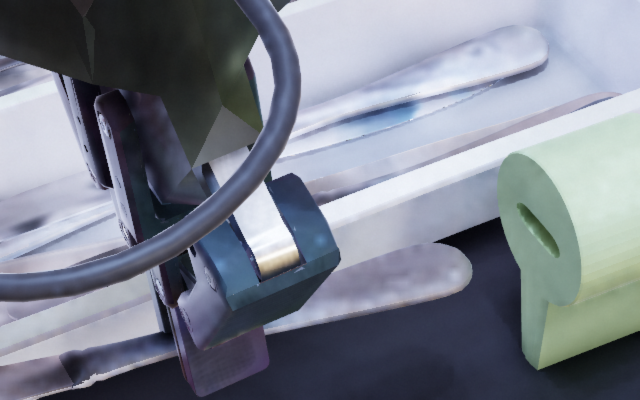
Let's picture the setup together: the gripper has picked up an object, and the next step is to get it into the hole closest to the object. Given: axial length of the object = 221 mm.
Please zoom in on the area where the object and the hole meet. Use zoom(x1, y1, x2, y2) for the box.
zoom(270, 30, 640, 400)
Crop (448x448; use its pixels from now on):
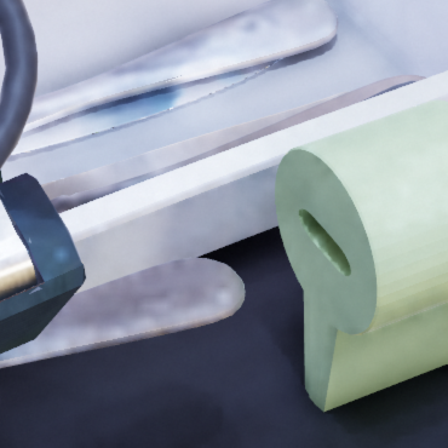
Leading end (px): (238, 278)
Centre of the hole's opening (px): (324, 242)
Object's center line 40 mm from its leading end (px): (84, 321)
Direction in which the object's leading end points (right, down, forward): [0.89, -0.23, 0.40]
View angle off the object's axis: 63 degrees
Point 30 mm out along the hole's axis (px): (211, 283)
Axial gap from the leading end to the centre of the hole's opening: 22.8 mm
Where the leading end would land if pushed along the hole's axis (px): (324, 247)
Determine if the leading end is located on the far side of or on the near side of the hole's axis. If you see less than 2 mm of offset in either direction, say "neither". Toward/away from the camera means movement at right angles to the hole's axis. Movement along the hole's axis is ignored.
neither
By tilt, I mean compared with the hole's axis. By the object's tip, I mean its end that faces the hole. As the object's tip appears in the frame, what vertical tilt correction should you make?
Tip tilted up
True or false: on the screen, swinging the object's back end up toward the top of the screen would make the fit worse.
True
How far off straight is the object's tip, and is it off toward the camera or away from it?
5°, away from the camera
